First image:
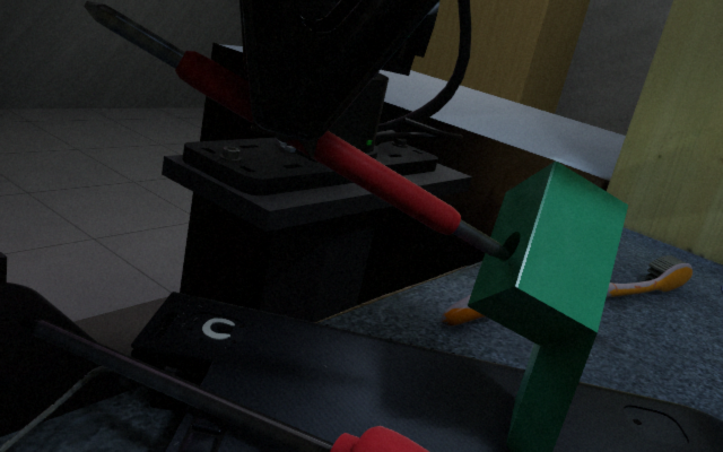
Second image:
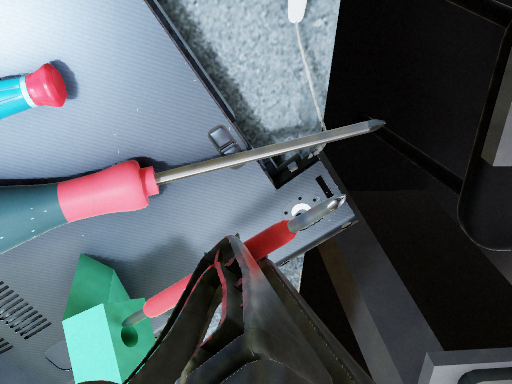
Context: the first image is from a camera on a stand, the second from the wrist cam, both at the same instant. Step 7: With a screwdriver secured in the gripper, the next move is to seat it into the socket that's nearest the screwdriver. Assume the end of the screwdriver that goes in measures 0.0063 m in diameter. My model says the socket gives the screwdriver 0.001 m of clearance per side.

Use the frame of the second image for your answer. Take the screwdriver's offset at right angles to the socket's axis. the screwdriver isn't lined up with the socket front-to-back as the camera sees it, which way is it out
forward, toward the camera

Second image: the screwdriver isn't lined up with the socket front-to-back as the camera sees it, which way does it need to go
back, away from the camera

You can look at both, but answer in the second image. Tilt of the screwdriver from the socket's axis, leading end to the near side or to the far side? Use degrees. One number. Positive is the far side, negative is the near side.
9

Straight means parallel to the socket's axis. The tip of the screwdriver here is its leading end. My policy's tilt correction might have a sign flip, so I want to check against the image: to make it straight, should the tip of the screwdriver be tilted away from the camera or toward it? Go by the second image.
The tip should be tilted toward the camera.

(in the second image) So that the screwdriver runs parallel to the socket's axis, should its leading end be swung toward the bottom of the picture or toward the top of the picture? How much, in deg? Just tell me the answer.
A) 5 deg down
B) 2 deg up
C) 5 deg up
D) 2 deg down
C
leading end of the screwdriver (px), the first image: (506, 256)
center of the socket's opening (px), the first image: (509, 246)
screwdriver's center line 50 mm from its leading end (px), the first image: (330, 150)
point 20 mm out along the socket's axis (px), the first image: (440, 207)
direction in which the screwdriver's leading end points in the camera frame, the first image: [0.82, 0.46, 0.35]
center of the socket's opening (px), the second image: (129, 336)
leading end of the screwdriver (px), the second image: (123, 324)
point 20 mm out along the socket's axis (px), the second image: (169, 320)
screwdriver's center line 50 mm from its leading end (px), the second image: (211, 273)
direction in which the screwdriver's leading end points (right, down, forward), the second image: [-0.69, 0.46, 0.56]
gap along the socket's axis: 1.1 mm
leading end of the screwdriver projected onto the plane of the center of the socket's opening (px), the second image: (121, 325)
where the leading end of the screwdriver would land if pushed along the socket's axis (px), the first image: (510, 258)
